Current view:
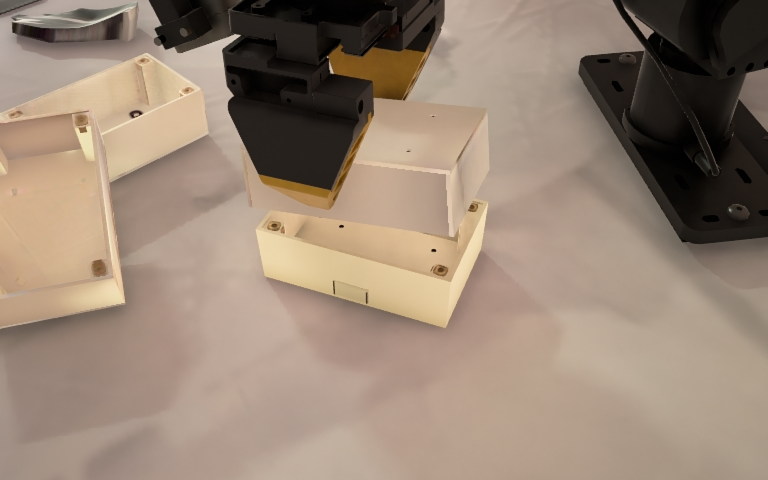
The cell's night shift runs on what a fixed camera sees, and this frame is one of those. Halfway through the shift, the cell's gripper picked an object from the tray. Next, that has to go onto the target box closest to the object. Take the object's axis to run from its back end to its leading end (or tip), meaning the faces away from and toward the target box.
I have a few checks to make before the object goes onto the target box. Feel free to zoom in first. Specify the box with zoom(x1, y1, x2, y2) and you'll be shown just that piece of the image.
zoom(210, 40, 620, 450)
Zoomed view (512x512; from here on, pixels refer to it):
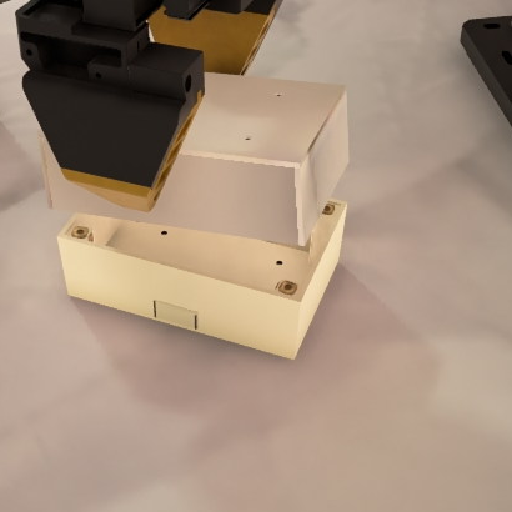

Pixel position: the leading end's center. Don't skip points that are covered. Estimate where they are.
(201, 184)

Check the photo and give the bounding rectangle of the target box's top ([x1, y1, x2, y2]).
[56, 148, 348, 303]

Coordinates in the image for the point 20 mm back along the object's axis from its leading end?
(197, 142)

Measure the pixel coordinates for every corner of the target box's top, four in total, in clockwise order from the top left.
(123, 148), (348, 201), (301, 303), (56, 236)

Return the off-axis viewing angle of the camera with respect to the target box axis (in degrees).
49

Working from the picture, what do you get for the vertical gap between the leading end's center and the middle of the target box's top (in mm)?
21.9

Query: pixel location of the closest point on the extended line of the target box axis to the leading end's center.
(204, 179)

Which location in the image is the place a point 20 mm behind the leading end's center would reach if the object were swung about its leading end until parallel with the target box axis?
(200, 146)

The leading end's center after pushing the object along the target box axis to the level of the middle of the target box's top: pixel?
(202, 223)

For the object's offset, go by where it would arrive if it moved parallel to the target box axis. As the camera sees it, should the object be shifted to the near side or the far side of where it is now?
the far side

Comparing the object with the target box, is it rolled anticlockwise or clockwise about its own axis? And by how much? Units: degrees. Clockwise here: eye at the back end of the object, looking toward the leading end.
1 deg anticlockwise

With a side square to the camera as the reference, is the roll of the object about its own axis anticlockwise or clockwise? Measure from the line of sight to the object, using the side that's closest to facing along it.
clockwise

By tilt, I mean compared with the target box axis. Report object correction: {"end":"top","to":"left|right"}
{"end":"top","to":"right"}

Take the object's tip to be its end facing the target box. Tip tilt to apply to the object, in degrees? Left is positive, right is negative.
+4°

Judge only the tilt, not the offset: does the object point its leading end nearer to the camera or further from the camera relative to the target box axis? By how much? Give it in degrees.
8 deg nearer
